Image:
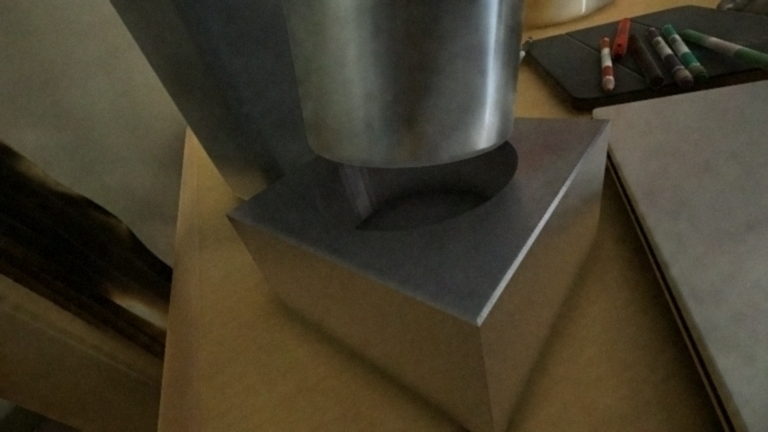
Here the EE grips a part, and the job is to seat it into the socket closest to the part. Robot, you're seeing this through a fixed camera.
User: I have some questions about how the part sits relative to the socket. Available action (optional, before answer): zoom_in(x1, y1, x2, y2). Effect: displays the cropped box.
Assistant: zoom_in(200, 0, 590, 390)
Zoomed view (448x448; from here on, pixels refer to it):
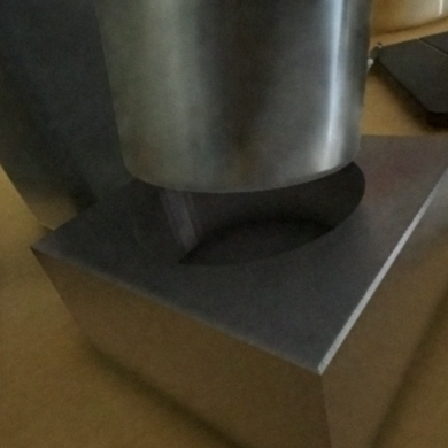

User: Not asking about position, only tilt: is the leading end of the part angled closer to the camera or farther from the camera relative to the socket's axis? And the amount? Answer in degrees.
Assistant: Closer, 5 degrees

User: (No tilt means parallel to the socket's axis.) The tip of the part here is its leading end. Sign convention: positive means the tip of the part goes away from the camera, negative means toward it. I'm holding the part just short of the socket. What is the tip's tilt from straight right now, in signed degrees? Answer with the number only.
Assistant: -5

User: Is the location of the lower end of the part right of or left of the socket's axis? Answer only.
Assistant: Right

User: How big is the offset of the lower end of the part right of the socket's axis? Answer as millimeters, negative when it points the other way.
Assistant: 2

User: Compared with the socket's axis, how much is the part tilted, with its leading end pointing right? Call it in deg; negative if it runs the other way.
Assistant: -10

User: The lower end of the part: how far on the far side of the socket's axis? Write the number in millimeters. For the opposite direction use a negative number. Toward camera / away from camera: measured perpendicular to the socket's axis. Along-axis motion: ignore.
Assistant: 1
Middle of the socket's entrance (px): (243,194)
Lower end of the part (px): (238,153)
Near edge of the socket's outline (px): (257,260)
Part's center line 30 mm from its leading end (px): (234,53)
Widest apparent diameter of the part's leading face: 230 px
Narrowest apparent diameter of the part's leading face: 66 px
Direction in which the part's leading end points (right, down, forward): [0.08, 0.87, 0.48]
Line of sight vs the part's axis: 74 degrees
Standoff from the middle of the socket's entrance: 14 mm
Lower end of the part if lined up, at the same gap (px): (234,156)
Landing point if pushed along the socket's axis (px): (247,191)
